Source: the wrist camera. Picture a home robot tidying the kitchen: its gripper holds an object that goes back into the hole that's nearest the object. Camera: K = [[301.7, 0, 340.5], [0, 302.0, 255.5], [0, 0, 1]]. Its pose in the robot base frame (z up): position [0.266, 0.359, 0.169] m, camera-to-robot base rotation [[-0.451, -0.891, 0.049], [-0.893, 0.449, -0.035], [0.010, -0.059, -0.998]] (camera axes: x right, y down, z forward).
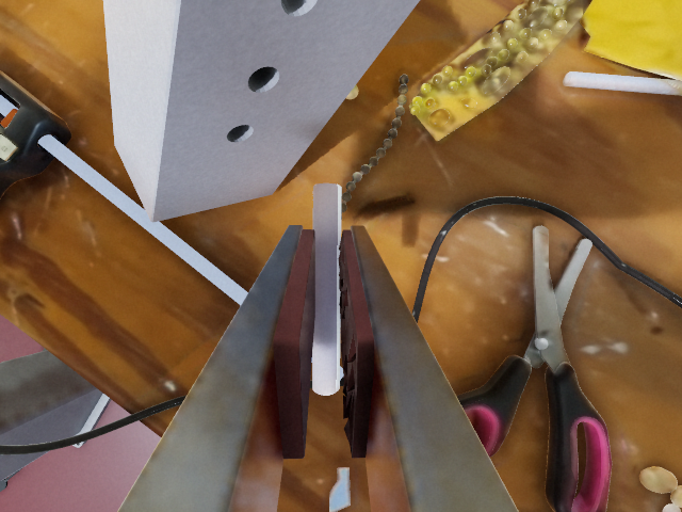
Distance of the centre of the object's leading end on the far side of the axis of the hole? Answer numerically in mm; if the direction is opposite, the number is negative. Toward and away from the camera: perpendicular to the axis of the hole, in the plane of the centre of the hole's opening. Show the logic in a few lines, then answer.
Leading end at [327, 185], hole at [263, 80]
Gap along the axis ≈ 35.1 mm
Pushed straight in, it lands at [266, 66]
Its miss has a component of 10.4 px nearer to the camera
Scale that way ≈ 2.62 px/mm
Offset = 10.4 / 2.62 = 4.0 mm
=> -4.0

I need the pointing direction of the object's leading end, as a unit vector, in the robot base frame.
[0.88, -0.45, 0.12]

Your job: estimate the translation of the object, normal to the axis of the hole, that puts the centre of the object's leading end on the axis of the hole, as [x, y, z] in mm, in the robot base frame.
[0.0, 2.0, -4.2]

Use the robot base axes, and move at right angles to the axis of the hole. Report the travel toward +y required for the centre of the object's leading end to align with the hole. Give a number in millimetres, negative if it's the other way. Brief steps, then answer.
Move to the right ≈ -2.3 mm, along [0.00, -1.00, 0.09]
Move further from the camera ≈ 4.0 mm, along [0.00, -0.09, -1.00]
y: -2.3 × -1.0 + 4.0 × -0.09 = 1.9 mm
=> 1.9

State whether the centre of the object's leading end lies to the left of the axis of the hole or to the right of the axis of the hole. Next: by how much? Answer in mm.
2.3 mm right

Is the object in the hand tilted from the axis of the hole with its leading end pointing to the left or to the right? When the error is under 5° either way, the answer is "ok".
Right

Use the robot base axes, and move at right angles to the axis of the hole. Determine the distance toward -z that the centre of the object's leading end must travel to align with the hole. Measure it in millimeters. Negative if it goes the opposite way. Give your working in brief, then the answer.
Move to the right ≈ -2.3 mm, along [0.00, -1.00, 0.09]
Move further from the camera ≈ 4.0 mm, along [0.00, -0.09, -1.00]
z: -2.3 × 0.09 + 4.0 × -1.0 = -4.2 mm
=> 4.2

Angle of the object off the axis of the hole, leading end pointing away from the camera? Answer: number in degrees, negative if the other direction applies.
-5
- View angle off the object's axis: 80°
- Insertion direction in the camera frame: [-0.45, -0.89, 0.05]
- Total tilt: 28°
